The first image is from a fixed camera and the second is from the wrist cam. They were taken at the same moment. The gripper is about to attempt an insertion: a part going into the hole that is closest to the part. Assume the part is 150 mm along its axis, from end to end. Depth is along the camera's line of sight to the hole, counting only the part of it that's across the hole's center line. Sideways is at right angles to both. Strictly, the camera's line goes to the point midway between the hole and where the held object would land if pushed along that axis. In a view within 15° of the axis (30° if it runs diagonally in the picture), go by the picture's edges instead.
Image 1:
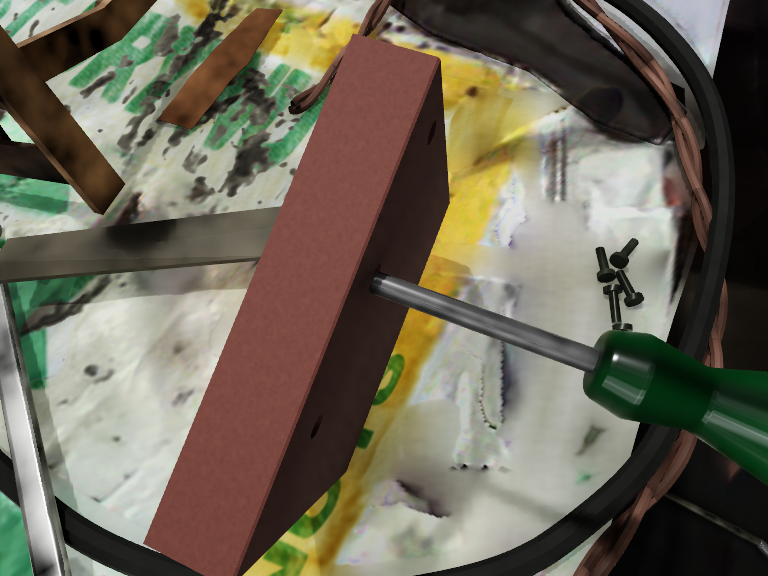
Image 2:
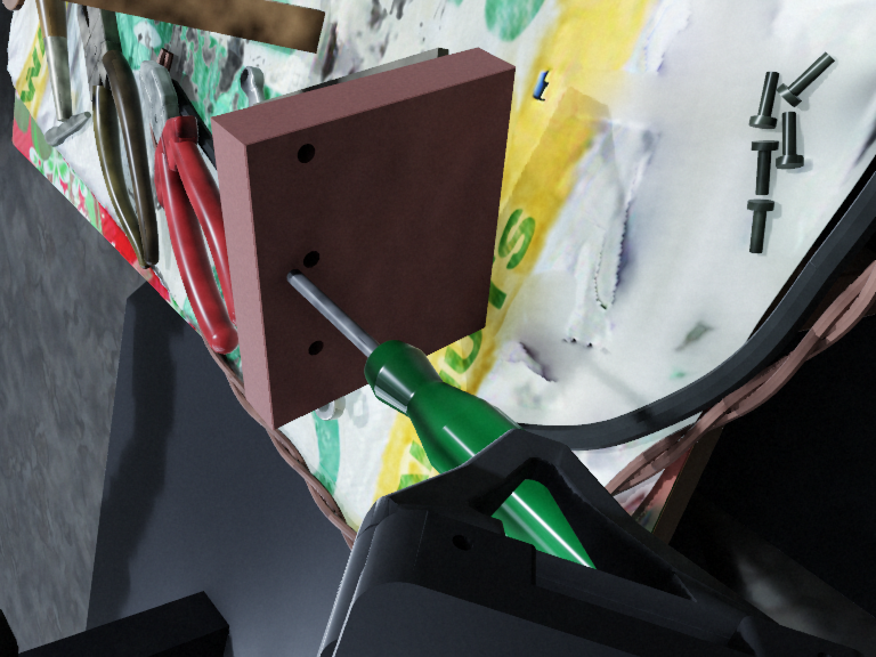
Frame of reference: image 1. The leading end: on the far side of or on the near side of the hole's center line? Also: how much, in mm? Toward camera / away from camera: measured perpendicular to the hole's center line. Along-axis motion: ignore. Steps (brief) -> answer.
Image 1: leading end at [372, 281], hole at [375, 276]
Image 2: leading end at [293, 275], hole at [311, 259]
Let g be the gap along the axis, d the offset away from image 1's camera, and s the offset downward in image 1
s ≈ 1.4 mm
In image 1 it looks -0.2 mm out along the axis: 0.98 g + 0.21 d = -0.2
In image 2 it looks 7.5 mm across the axis (down is positive): -0.86 d + 0.51 s = 7.5
Solving: g = 1.5 mm, d = -7.9 mm
Answer: 7.9 mm to the near side
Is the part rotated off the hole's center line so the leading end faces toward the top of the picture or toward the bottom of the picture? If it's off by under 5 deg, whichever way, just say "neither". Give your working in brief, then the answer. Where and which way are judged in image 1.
Leading end at [372, 281]
50 mm back along its center line: [599, 363]
If it were straight, that would be at [598, 366]
The difference has a component of 2.8 px toward the top of the picture
At about 4.94 px/mm, that's 2.8 / 4.94 = 0.6 mm
Its tail end leans asin(0.6 / 50) = 1° that way, so its leading end points toward the bottom of the picture
Answer: neither
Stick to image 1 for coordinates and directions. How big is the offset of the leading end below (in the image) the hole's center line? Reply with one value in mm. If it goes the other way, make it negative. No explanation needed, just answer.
1.4
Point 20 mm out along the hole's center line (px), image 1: [455, 305]
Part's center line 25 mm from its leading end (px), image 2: [336, 315]
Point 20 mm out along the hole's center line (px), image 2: [346, 291]
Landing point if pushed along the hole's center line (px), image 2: [290, 272]
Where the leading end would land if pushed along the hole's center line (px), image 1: [366, 279]
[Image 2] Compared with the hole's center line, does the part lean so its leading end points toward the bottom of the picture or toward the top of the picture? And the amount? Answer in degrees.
0 deg
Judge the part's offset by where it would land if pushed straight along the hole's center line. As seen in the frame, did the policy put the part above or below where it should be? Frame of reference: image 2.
Below
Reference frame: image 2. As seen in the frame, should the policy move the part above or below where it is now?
Above
